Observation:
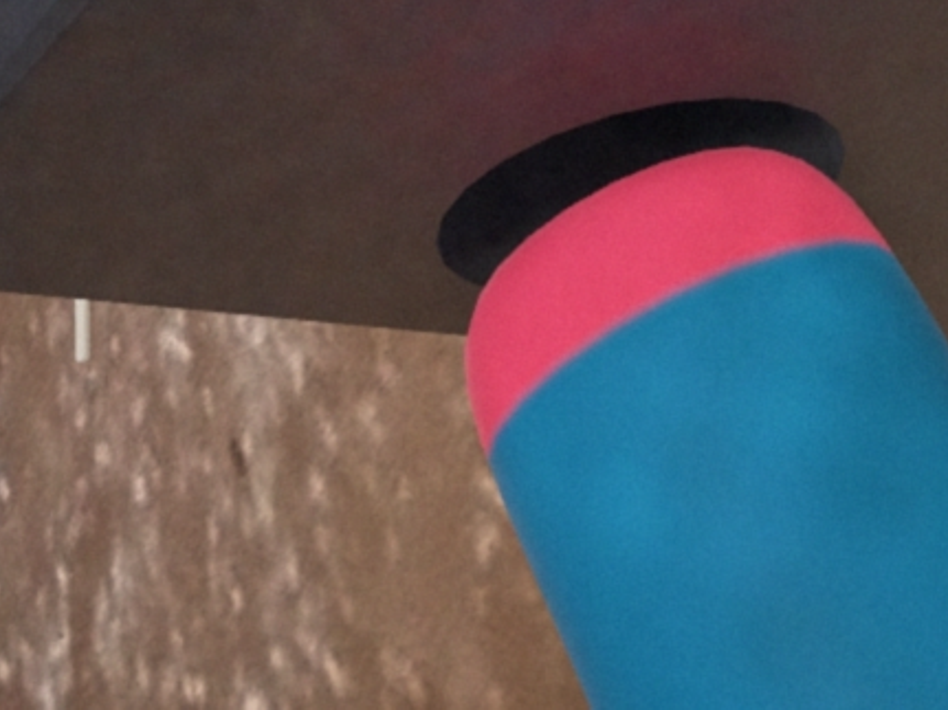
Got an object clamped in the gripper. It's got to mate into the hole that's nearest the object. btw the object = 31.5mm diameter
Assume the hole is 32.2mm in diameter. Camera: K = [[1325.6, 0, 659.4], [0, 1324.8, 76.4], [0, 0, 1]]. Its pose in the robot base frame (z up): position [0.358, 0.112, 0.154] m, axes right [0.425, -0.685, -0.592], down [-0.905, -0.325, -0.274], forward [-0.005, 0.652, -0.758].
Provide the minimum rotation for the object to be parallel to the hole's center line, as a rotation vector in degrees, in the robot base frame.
[-4, 3, -11]
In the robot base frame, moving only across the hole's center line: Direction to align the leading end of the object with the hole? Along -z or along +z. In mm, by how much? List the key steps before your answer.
Move right ≈ 1.3 mm, along [0.63, -0.56, -0.54]
Move farther from the camera ≈ 3.4 mm, along [-0.40, 0.35, -0.84]
z: 1.3 × -0.54 + 3.4 × -0.84 = -3.6 mm
Answer: 3.6 mm -z
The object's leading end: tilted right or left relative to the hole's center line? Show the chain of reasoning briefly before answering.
Leading end at [637, 248]
30 mm back along its center line: [836, 641]
If it were straight, that would be at [745, 679]
The difference has a component of 97.0 px right
At about 15.94 px/mm, that's 97.0 / 15.94 = 6.1 mm
Its tail end leans asin(6.1 / 30) = 12° that way, so its leading end points left
Answer: left
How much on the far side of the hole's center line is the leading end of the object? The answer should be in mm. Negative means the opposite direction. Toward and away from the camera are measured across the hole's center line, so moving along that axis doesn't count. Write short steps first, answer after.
Leading end at [637, 248], hole at [644, 208]
Gap along the axis ≈ 4.5 mm
Pushed straight in, it lands at [623, 194]
Its miss has a component of 18.4 px closer to the camera
Scale that way ≈ 5.38 px/mm
Offset = 18.4 / 5.38 = 3.4 mm
Answer: -3.4
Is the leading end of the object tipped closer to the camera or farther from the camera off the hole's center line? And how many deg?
2 deg farther
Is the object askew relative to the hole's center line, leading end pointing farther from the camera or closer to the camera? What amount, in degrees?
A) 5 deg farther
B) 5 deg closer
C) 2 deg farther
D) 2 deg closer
C
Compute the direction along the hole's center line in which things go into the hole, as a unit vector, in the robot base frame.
[0.66, 0.75, 0.00]
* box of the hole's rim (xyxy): [435, 97, 845, 295]
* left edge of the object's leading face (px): [467, 328]
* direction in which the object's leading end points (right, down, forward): [-0.42, -0.76, 0.49]
